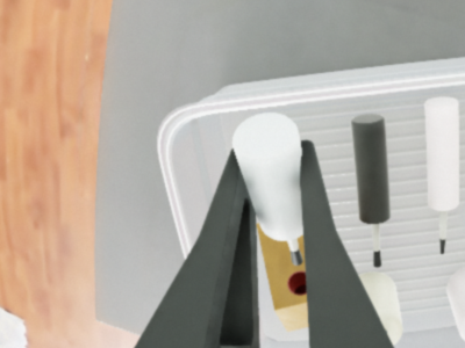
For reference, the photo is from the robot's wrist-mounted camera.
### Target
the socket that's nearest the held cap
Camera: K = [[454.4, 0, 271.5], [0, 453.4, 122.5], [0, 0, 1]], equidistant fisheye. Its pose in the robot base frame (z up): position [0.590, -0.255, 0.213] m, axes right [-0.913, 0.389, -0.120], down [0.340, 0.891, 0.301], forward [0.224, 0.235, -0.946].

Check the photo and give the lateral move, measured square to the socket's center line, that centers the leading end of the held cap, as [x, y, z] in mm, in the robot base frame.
[1.3, 1.2, 2.5]
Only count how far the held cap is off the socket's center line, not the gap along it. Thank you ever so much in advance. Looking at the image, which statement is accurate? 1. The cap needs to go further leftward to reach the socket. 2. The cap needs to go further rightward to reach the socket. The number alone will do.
1
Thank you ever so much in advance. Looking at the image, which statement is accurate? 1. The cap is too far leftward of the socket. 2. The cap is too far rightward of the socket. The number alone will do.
2
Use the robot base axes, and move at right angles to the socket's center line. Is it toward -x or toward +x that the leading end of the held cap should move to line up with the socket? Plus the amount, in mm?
1.3 mm +x
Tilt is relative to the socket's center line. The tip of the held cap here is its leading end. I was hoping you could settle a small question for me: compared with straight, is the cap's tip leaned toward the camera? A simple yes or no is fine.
Yes
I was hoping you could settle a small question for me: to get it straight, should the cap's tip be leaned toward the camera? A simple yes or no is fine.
No
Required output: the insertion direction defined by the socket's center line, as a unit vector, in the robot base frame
[0.22, 0.82, -0.52]
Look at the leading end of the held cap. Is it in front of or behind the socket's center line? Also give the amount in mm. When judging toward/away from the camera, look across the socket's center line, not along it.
2.5 mm behind
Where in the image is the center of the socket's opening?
[300, 283]
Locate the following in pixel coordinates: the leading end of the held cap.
[297, 260]
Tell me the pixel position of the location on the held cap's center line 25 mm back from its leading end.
[288, 227]
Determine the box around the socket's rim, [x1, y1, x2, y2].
[288, 272, 312, 294]
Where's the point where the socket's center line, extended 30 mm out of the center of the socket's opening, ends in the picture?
[290, 254]
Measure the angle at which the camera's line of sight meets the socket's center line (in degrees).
22
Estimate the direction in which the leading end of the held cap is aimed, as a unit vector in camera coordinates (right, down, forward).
[0.17, 0.71, 0.68]
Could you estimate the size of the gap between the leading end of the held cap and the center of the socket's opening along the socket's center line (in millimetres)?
17.5
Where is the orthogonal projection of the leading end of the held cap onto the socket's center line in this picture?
[295, 267]
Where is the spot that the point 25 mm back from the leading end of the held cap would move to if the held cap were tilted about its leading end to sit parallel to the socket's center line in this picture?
[288, 232]
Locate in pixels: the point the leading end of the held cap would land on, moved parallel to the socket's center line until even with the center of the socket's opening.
[302, 276]
